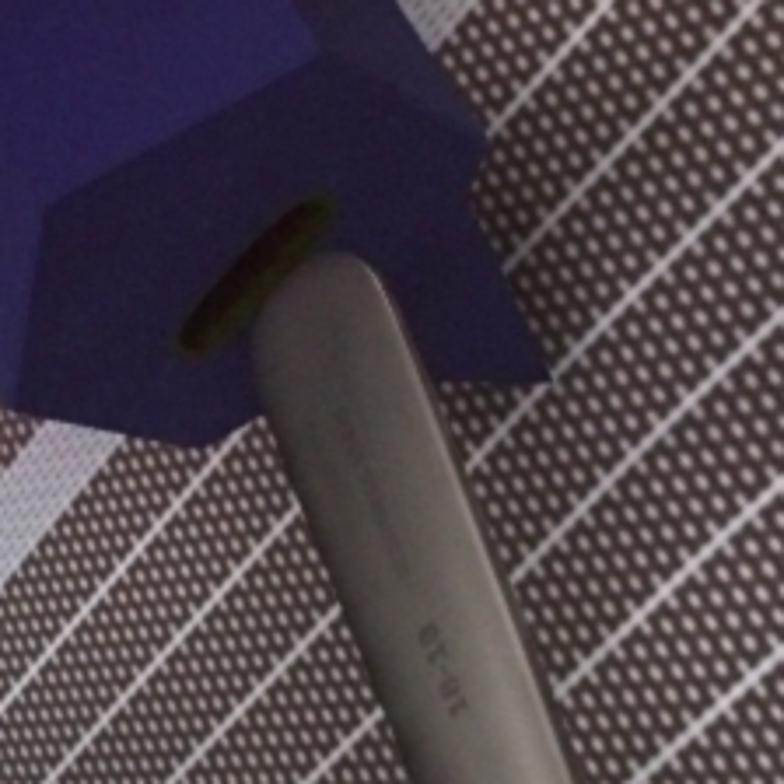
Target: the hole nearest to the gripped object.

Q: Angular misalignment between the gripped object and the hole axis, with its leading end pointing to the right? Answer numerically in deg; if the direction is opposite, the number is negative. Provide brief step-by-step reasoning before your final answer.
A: Leading end at (294, 274)
30 mm back along its center line: (439, 628)
If it were straight, that would be at (495, 601)
The difference has a component of 61.8 px to the left
At about 14.76 px/mm, that's 61.8 / 14.76 = 4.2 mm
Its back end leans asin(4.2 / 30) = 8° that way, so its leading end points to the right
Answer: 8
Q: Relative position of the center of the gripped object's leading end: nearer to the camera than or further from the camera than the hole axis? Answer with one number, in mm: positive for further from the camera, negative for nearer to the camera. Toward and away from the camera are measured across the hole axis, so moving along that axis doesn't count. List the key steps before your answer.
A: Leading end at (294, 274), hole at (252, 278)
Gap along the axis ≈ 7.2 mm
Pushed straight in, it lands at (250, 201)
Its miss has a component of 66.2 px nearer to the camera
Scale that way ≈ 8.04 px/mm
Offset = 66.2 / 8.04 = 8.2 mm
Answer: -8.2
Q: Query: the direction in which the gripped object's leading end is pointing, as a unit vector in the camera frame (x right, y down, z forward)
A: [-0.36, -0.88, 0.29]
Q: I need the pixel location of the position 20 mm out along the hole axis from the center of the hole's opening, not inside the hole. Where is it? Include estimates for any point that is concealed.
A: (370, 474)
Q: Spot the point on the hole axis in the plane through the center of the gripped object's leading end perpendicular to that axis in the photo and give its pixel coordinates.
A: (294, 347)
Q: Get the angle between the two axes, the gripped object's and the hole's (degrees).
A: 8°
